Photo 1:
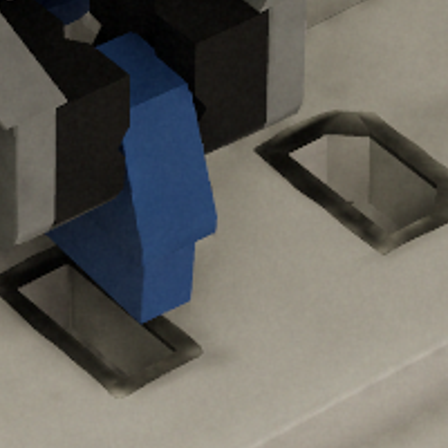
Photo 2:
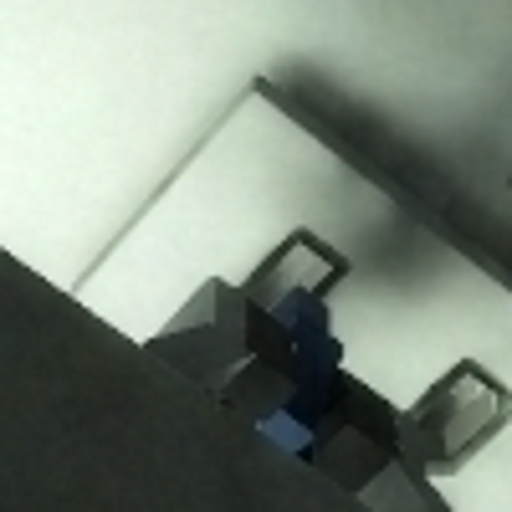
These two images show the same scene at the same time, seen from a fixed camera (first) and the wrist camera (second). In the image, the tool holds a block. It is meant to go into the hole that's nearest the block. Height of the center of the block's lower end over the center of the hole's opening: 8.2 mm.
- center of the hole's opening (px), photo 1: (95, 318)
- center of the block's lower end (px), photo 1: (113, 262)
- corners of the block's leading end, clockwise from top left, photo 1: (36, 225), (87, 202), (191, 300), (140, 324)
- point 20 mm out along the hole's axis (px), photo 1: (92, 171)
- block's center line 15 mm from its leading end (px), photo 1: (120, 154)
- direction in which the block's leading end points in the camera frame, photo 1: [-0.07, 0.77, 0.64]
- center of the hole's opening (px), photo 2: (278, 295)
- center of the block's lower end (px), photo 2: (275, 332)
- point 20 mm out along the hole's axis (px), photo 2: (275, 360)
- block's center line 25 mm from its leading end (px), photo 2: (268, 433)
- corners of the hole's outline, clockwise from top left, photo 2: (299, 241), (335, 268), (258, 347), (223, 321)
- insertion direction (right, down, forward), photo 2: [0.06, -0.37, 0.93]
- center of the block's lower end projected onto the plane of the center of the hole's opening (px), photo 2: (277, 306)
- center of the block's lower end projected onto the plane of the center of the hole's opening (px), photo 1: (114, 322)
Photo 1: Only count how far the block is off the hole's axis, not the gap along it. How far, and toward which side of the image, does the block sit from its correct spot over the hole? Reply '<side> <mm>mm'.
right 2.0mm
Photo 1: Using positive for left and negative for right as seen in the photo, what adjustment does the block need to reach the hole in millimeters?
+2.0 mm
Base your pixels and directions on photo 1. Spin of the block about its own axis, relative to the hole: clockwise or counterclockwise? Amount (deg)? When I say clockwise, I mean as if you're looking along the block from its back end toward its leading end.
clockwise, 1 degree
